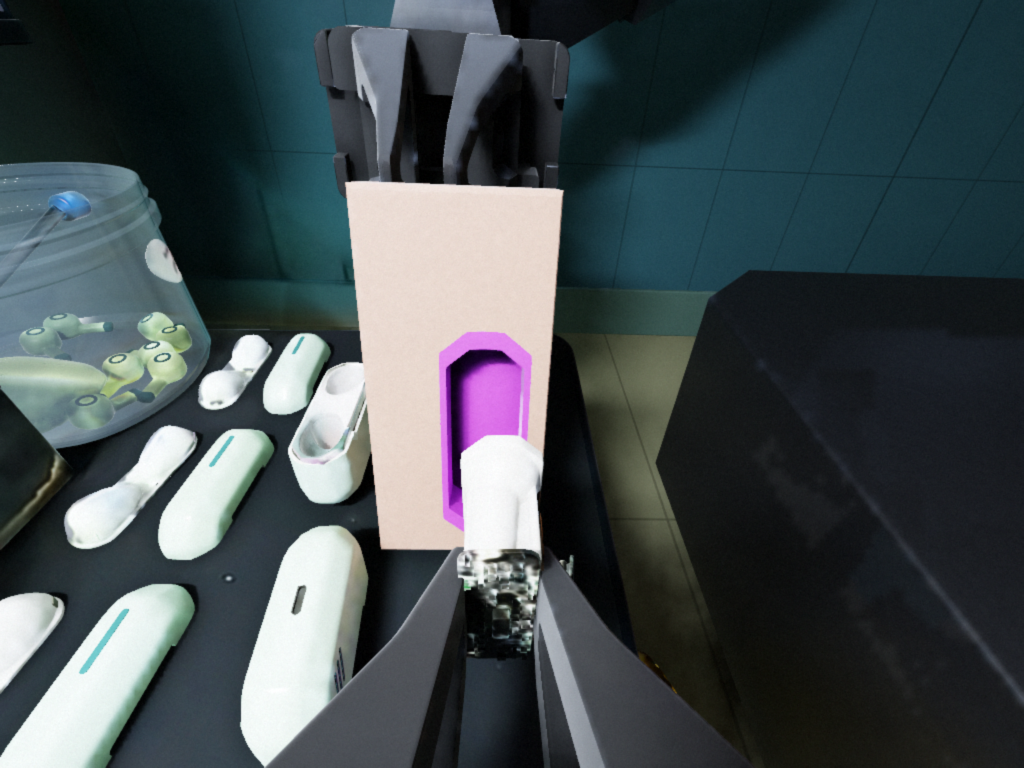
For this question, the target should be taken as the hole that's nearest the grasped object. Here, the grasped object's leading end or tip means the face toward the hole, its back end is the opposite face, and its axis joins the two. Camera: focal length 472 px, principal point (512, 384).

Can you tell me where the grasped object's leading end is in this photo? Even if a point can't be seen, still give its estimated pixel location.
(500, 516)
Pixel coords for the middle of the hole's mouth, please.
(484, 443)
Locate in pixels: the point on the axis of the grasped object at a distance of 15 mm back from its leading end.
(501, 575)
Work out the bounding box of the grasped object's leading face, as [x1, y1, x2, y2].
[461, 433, 542, 578]
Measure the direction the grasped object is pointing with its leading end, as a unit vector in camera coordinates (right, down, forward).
[-0.02, -0.62, 0.78]
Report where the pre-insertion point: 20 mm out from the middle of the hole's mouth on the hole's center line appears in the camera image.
(482, 482)
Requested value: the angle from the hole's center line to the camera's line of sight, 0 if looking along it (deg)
31.1
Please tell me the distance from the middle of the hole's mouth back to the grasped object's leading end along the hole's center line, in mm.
33.2
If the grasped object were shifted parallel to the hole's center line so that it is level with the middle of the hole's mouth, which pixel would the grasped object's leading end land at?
(500, 444)
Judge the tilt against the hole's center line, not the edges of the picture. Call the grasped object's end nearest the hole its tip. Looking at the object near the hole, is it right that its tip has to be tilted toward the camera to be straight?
No
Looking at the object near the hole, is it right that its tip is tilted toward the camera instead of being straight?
Yes
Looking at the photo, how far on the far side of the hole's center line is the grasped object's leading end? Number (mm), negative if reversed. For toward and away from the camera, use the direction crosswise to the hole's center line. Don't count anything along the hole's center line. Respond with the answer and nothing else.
0.4
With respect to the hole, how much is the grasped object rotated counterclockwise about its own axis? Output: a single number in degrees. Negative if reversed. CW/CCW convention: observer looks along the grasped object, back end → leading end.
1.0
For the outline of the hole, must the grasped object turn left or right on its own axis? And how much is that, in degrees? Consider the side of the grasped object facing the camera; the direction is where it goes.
1.0° right
